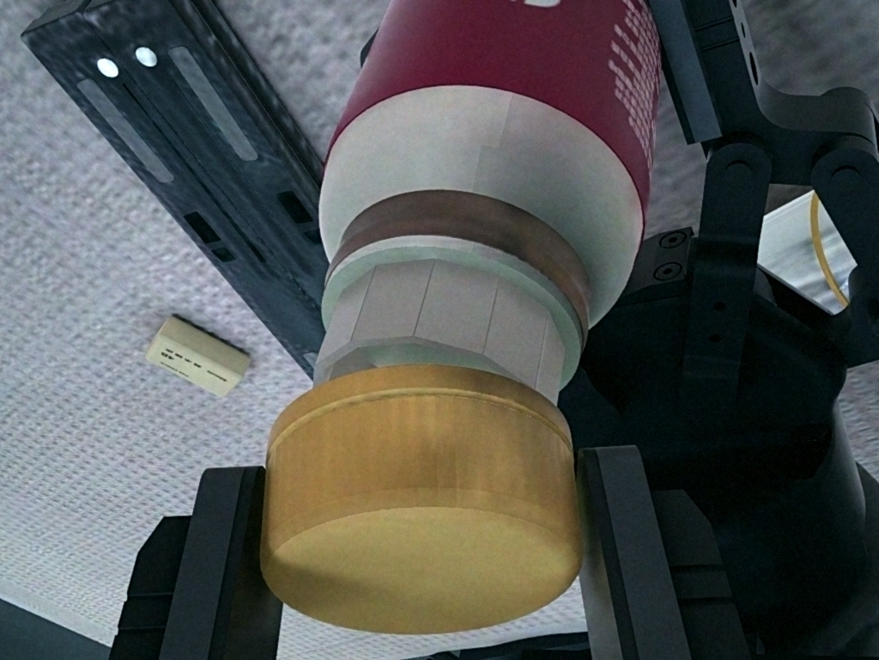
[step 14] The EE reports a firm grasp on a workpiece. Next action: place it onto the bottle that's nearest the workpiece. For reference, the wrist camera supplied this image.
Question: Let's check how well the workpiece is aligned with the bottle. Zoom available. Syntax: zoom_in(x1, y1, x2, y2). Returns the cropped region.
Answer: zoom_in(70, 70, 610, 610)
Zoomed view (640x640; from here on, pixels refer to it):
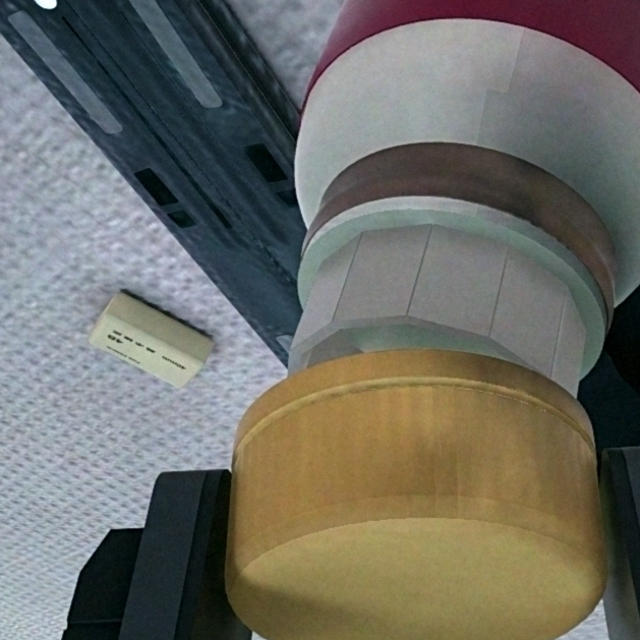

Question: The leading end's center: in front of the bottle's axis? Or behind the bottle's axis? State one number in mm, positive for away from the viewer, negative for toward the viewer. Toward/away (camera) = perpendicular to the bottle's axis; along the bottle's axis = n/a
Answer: -0.8

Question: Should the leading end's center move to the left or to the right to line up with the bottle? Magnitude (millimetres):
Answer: left, 0.1 mm

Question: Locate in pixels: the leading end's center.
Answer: (414, 451)

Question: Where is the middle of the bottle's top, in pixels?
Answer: (424, 407)

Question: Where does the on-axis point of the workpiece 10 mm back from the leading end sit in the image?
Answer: (416, 533)

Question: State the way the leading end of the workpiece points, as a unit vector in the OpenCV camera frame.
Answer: [-0.03, -0.79, 0.61]

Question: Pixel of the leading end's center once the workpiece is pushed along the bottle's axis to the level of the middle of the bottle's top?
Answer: (426, 404)

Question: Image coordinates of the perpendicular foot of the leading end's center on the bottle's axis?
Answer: (412, 454)
